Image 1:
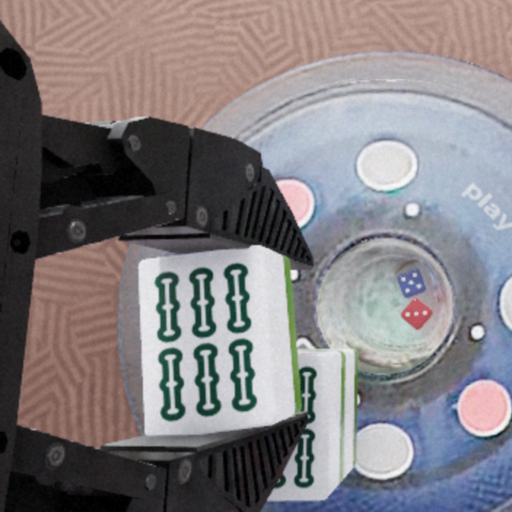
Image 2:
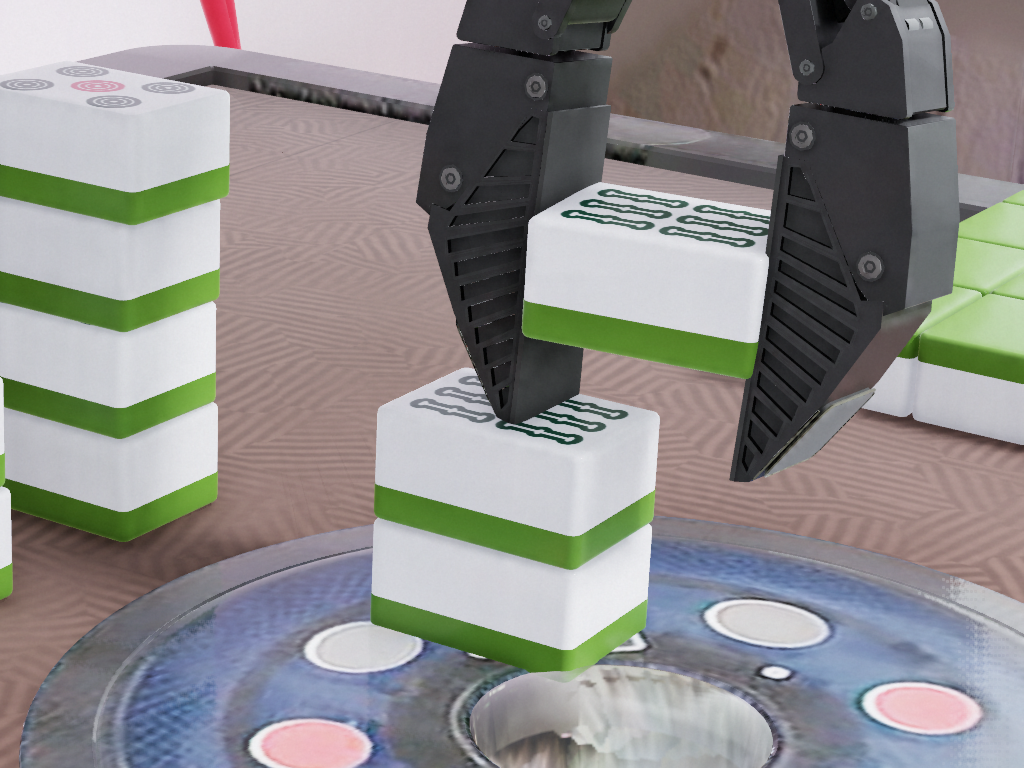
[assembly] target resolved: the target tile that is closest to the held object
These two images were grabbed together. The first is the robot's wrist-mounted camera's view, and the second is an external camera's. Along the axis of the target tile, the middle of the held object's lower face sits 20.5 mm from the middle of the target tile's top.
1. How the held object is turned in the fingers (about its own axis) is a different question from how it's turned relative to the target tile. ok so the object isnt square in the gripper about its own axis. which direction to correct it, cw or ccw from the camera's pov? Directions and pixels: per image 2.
cw
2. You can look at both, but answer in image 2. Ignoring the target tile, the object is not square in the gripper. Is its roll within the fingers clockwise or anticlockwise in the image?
Anticlockwise
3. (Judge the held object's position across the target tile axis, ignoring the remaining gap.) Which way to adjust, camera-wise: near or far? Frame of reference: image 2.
Far.
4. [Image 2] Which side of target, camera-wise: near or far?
Near.
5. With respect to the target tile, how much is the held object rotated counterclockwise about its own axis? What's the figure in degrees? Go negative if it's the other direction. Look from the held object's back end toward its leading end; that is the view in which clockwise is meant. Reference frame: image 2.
+6.8
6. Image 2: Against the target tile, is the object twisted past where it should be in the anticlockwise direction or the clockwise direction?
anticlockwise
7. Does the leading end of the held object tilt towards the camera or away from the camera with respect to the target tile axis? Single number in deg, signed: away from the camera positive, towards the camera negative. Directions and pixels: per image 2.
+0.6
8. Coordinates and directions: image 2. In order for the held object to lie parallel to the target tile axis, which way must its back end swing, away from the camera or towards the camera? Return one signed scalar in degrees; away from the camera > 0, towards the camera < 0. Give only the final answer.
+0.6
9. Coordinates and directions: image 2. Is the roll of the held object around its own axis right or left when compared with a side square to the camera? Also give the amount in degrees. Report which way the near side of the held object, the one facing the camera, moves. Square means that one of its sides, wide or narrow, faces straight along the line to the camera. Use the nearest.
19.6 degrees left
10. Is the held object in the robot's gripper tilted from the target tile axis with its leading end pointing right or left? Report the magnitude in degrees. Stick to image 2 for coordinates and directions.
0.4 degrees left
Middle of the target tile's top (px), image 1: (277, 426)
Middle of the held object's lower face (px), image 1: (240, 339)
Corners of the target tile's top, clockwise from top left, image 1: (229, 353), (331, 352), (327, 502), (221, 503)
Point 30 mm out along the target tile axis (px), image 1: (243, 443)
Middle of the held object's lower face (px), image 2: (665, 336)
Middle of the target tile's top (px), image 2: (519, 408)
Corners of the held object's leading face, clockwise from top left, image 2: (517, 338), (586, 293), (809, 334), (752, 383)
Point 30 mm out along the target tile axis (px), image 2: (526, 270)
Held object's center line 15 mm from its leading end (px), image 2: (670, 265)
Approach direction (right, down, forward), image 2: [-0.05, 0.95, 0.32]
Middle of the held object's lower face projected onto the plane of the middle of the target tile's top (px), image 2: (658, 431)
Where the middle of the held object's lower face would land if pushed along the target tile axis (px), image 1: (264, 339)
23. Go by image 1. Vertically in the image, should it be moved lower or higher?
Lower
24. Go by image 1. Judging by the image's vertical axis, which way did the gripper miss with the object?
Up
